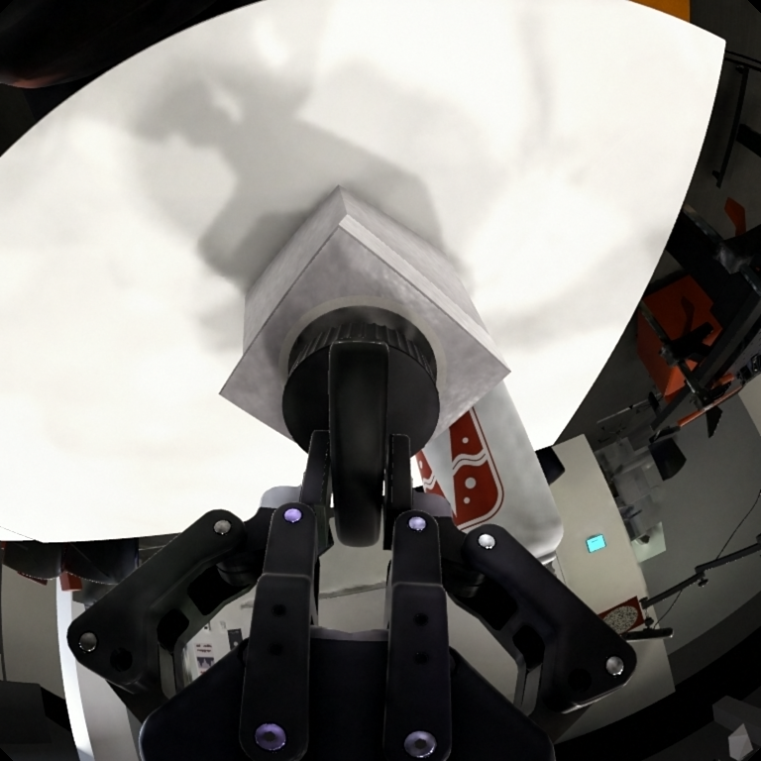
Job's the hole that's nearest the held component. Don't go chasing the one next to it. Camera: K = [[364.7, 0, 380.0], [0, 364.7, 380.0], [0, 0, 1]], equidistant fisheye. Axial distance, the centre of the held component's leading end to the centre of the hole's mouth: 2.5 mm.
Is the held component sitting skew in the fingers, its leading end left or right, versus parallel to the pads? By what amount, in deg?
1° left
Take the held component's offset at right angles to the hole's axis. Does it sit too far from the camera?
Yes.
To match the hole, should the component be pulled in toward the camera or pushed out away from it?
Pulled in
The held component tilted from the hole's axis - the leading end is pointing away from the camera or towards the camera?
Away
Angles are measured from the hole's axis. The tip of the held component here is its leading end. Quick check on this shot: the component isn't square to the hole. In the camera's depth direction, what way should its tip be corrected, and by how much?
Toward the camera, 3°
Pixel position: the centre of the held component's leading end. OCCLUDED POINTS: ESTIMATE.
(361, 388)
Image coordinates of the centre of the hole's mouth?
(361, 376)
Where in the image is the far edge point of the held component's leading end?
(357, 443)
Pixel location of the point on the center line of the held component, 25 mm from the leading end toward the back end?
(360, 418)
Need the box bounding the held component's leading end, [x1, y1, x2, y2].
[292, 321, 431, 443]
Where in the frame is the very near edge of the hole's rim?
(367, 305)
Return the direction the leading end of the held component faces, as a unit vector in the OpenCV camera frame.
[-0.02, -0.48, 0.88]
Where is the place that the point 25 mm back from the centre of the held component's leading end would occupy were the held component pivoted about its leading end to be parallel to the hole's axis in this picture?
(359, 420)
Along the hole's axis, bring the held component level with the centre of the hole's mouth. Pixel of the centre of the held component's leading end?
(361, 385)
